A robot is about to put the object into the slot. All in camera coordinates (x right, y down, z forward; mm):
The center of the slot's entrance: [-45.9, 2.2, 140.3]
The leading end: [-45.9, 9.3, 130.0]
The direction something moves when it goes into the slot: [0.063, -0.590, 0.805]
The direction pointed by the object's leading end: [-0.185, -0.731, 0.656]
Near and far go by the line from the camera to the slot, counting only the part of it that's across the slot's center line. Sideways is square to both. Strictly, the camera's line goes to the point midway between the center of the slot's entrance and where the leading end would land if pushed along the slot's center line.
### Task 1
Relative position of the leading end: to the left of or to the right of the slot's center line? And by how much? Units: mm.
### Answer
0 mm
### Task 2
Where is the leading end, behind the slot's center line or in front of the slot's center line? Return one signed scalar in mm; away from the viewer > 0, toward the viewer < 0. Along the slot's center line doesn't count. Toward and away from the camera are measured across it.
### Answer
-1
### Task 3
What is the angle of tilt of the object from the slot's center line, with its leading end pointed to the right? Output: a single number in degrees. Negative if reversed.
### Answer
-18
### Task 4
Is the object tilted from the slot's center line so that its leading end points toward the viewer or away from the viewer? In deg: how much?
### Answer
toward, 3°
